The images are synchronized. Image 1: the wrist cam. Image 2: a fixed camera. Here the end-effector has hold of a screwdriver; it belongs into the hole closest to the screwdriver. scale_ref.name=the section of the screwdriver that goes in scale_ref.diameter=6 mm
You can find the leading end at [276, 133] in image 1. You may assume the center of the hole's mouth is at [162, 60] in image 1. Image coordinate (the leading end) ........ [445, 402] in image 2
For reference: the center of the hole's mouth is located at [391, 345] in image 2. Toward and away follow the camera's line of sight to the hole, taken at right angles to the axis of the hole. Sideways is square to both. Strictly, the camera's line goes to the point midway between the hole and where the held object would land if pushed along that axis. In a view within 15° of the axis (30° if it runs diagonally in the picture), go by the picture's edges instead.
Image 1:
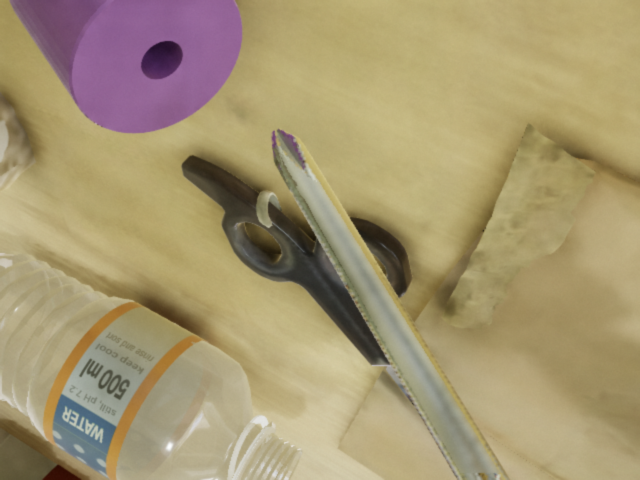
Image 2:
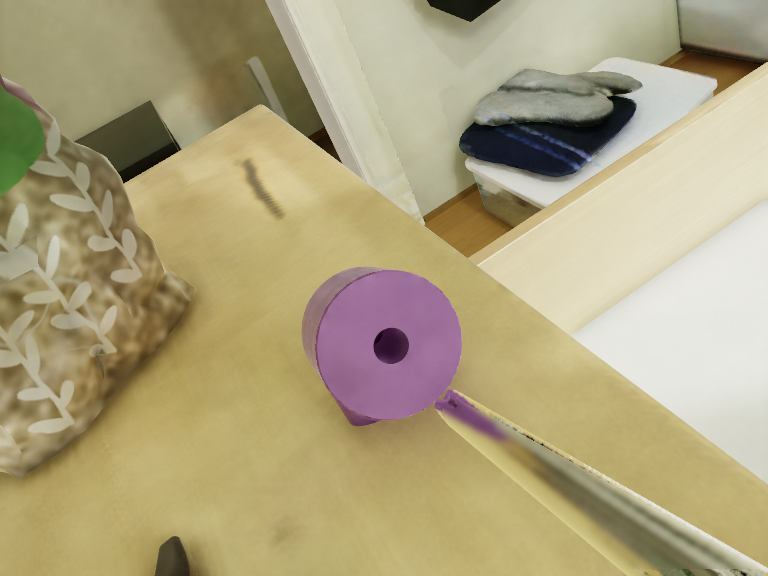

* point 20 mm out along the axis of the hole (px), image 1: [217, 130]
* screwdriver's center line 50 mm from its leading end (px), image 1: [427, 385]
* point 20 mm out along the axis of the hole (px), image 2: [415, 360]
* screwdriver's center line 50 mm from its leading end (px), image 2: [540, 467]
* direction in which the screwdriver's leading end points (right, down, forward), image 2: [-0.12, 0.02, 0.99]
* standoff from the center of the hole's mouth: 25.3 mm
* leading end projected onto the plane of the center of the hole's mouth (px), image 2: [410, 377]
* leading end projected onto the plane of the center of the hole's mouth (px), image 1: [204, 47]
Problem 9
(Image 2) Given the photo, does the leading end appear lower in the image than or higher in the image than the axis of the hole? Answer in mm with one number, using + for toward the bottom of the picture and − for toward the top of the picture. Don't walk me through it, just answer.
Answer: 7.4
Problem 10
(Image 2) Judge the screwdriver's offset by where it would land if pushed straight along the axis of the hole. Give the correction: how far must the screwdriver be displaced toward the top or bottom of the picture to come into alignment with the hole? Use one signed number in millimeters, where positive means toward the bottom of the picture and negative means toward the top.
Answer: -7.4 mm
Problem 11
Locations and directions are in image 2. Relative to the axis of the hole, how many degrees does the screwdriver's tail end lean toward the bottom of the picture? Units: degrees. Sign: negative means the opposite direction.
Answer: -5
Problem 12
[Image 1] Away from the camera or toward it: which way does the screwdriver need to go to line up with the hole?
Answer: toward
